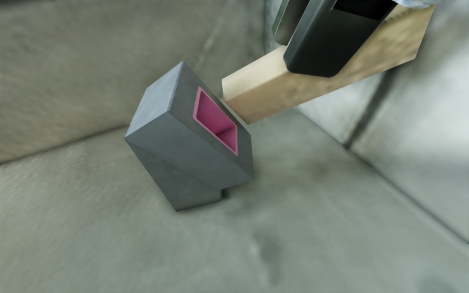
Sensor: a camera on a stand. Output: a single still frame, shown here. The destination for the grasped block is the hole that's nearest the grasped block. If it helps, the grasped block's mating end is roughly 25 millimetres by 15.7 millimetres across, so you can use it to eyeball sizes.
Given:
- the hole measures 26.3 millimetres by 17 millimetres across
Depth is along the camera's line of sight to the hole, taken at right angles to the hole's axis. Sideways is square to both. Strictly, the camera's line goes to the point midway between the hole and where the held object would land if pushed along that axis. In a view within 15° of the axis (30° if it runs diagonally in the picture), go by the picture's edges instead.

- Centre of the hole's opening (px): (219,122)
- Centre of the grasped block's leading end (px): (235,104)
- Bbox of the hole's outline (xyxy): [196, 89, 235, 152]
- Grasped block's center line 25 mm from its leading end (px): (280,81)
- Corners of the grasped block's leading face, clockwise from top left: (220,78), (243,105), (247,126), (223,102)
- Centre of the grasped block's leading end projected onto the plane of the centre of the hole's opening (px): (231,105)
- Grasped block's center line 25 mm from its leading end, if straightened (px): (279,80)

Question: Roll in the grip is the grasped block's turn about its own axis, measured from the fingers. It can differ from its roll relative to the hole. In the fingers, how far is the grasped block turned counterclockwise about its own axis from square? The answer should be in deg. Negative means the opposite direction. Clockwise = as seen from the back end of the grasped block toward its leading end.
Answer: 1.4

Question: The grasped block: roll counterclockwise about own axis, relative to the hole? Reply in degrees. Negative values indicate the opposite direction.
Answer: 10.8

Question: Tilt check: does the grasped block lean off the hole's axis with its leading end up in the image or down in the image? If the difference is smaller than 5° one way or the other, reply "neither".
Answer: neither

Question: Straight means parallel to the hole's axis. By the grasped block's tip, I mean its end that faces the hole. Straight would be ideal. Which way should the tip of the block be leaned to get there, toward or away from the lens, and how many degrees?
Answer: Away from the lens, 2.4°

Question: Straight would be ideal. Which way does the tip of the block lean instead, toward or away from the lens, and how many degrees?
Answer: Toward the lens, 2.4°

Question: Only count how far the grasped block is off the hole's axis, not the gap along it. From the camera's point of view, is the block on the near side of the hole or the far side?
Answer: The far side.

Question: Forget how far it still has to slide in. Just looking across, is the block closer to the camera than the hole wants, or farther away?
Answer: farther away
